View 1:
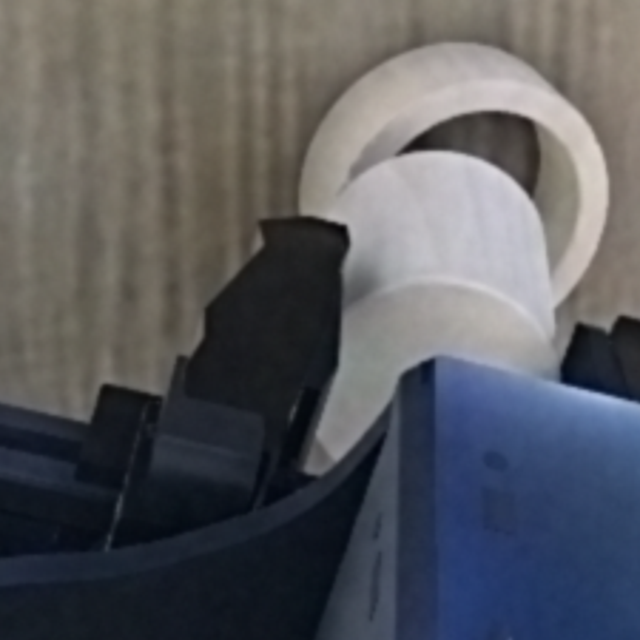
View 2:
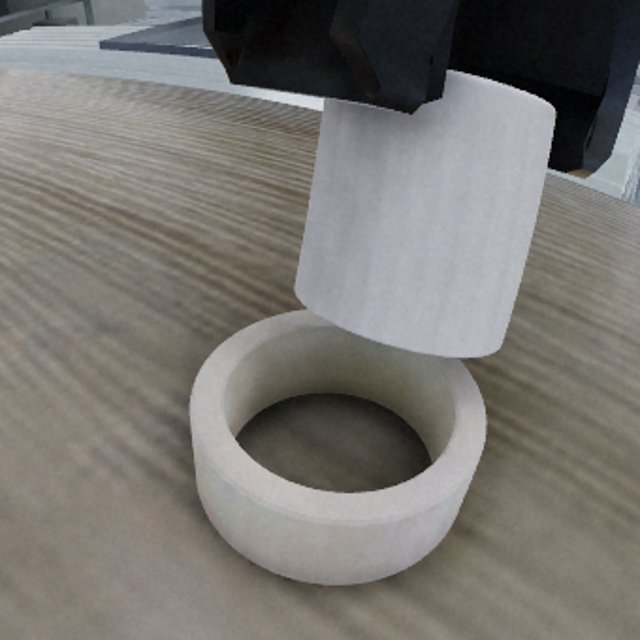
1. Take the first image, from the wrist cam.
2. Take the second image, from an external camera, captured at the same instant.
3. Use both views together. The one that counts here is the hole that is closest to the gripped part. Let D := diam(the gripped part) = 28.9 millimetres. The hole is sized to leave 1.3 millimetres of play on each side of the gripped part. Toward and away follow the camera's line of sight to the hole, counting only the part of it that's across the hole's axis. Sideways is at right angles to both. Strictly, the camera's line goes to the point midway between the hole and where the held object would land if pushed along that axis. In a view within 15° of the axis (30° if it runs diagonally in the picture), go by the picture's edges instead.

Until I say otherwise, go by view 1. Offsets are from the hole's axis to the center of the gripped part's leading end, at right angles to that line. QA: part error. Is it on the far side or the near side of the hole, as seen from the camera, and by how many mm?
Near side, 7.0 mm
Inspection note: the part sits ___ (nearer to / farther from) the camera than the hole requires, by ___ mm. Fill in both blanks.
Nearer to, 7.0 mm
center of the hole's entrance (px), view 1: (473, 221)
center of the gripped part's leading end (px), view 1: (432, 250)
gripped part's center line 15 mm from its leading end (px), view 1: (432, 316)
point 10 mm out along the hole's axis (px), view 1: (500, 255)
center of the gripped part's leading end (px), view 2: (399, 311)
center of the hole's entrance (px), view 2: (341, 394)
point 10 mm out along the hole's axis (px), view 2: (347, 335)
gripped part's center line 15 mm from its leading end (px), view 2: (424, 199)
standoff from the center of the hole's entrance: 9.6 mm
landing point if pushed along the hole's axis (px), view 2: (390, 366)
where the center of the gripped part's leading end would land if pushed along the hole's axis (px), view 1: (409, 217)
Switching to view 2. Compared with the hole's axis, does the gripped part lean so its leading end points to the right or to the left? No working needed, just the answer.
left
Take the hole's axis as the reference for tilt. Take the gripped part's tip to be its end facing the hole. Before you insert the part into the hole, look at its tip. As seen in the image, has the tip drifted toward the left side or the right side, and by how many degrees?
The left side, 6 degrees
